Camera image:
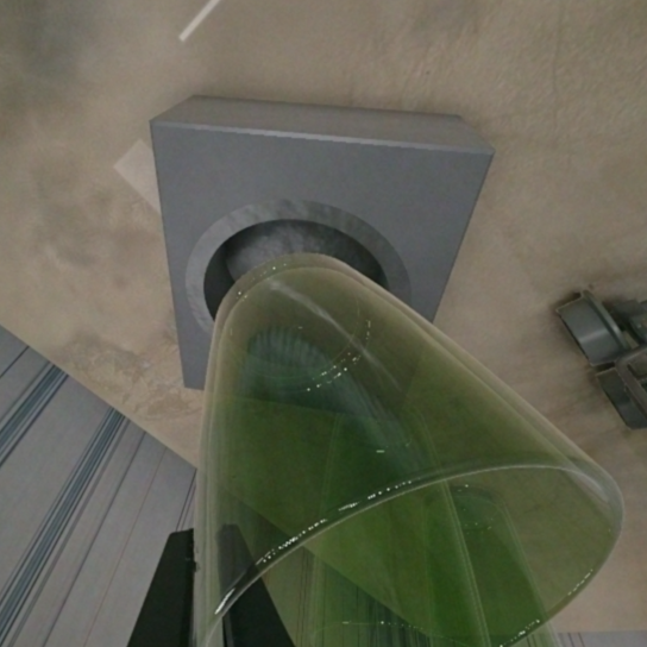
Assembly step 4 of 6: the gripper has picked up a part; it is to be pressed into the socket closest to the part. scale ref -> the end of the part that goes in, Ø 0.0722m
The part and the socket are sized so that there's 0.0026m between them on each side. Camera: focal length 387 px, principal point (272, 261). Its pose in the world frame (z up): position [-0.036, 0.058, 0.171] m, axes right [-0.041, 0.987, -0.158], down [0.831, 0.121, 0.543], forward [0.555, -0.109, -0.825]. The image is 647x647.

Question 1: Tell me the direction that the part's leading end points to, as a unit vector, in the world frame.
[0.13, -0.35, -0.93]
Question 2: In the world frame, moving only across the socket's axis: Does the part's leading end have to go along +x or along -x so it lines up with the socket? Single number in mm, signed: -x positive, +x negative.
0
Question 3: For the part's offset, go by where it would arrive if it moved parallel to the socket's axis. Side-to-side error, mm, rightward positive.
2 mm
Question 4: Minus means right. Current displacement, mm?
-2 mm
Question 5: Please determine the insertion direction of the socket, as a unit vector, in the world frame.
[0.00, 0.00, -1.00]
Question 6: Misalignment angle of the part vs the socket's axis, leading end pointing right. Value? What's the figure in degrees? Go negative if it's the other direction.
-20
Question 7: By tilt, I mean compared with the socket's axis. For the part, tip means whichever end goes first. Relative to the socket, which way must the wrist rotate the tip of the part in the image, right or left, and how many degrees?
Right, 20 degrees
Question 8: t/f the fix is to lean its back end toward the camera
false
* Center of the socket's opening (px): (293, 302)
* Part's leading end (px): (293, 323)
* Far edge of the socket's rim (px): (283, 365)
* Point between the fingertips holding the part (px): (207, 541)
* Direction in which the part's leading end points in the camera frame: [-0.21, -0.43, 0.88]
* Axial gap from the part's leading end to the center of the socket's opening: 12 mm
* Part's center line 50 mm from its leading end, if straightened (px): (274, 443)
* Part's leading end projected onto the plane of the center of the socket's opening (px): (297, 303)
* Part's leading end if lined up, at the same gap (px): (290, 322)
